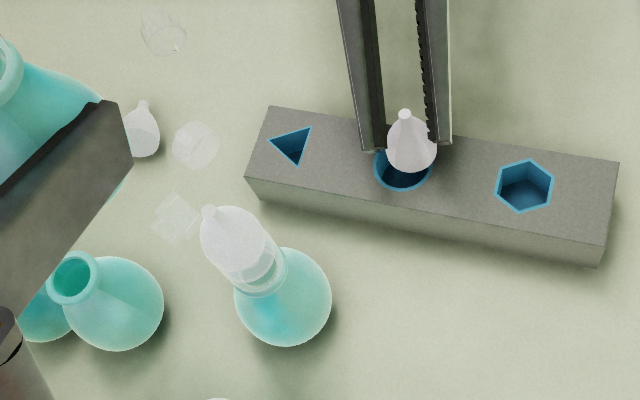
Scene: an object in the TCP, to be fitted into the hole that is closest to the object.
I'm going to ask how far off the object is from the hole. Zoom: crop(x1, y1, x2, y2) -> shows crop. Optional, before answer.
crop(360, 100, 490, 230)
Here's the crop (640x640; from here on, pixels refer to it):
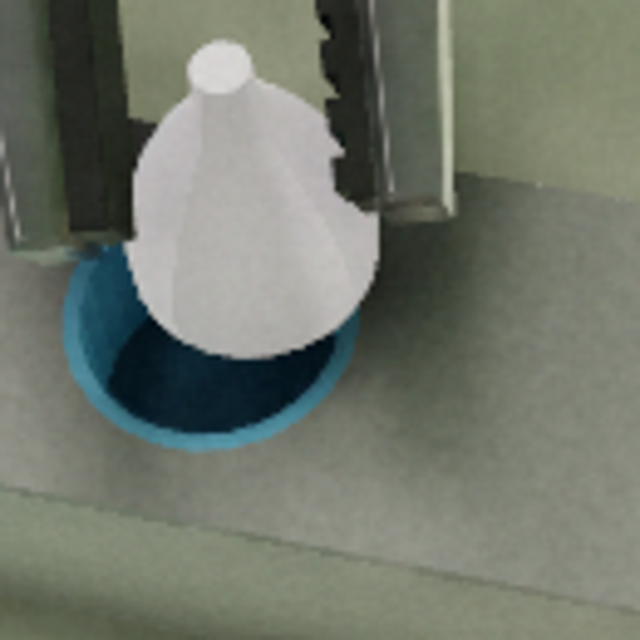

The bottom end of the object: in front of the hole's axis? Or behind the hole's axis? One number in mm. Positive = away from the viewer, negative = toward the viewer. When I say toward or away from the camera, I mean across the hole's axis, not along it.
3.1

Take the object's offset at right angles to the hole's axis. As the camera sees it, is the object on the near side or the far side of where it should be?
the far side

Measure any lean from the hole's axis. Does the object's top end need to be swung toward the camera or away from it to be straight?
The top end needs to be swung toward the camera.

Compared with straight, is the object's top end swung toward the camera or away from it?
The top end is swung away from the camera.

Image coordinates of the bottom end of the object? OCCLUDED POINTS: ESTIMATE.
(255, 252)

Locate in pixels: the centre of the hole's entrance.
(209, 314)

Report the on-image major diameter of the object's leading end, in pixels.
250 px

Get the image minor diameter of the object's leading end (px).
210 px

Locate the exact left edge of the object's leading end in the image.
(133, 279)

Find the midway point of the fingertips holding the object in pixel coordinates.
(232, 193)

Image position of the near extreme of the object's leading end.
(279, 357)

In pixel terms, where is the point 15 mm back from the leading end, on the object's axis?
(235, 150)

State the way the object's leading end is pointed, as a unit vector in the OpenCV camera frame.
[0.21, 0.46, 0.86]

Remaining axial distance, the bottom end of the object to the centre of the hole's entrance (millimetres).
2.8 mm

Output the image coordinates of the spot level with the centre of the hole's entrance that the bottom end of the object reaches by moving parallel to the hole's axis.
(258, 268)
